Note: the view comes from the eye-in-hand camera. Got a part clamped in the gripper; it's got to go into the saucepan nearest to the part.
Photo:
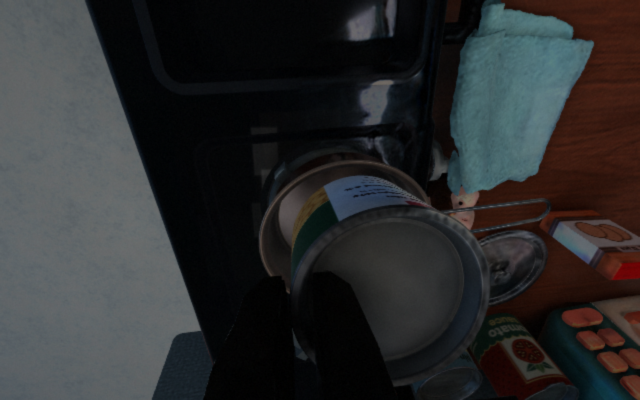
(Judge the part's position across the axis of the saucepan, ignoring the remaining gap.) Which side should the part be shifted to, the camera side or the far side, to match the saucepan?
The far side, 9.1 mm.
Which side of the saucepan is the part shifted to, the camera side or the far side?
The camera side, 9.1 mm.
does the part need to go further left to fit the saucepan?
yes
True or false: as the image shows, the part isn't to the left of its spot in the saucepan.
True
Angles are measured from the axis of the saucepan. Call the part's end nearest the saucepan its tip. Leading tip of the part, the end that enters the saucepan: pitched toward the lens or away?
Away
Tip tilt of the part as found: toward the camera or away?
As found, the tip is tilted 14° away from the camera.
